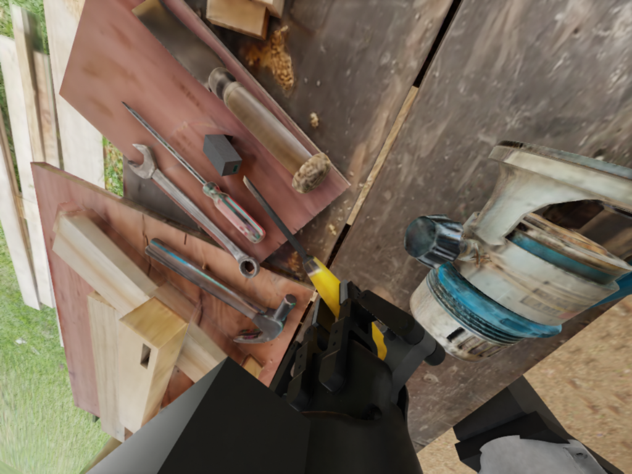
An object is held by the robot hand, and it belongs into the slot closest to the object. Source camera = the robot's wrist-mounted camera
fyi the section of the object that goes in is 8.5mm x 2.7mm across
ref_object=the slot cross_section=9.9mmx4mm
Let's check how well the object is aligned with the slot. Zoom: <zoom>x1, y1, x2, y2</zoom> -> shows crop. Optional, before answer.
<zoom>190, 130, 290, 230</zoom>
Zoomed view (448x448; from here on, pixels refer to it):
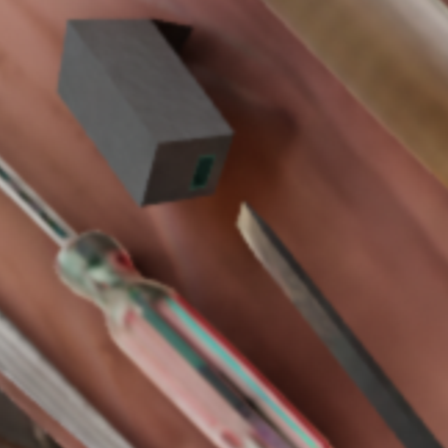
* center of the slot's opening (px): (202,172)
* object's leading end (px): (240,213)
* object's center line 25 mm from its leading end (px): (301,290)
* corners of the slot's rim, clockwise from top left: (199,158), (214,156), (205,185), (190,187)
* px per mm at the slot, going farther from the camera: 2.5
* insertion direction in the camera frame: [-0.60, -0.79, 0.11]
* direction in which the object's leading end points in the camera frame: [-0.62, -0.78, 0.10]
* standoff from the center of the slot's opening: 15.6 mm
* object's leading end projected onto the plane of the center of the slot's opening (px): (205,164)
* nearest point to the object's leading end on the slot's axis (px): (237,220)
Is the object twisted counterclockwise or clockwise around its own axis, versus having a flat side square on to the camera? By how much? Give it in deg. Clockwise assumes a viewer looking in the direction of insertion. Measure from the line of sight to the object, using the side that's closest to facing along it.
Hard to tell from this view: somewhere between 38° clockwise and 7° clockwise. I'd look again from closer, or from another side.
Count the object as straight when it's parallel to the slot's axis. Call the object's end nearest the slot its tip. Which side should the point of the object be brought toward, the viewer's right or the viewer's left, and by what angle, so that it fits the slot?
The viewer's right, 2°
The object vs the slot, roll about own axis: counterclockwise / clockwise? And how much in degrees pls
Can't tell exactly from this view: somewhere between 6° clockwise and 26° counterclockwise. I'd look again from closer, or from another side.
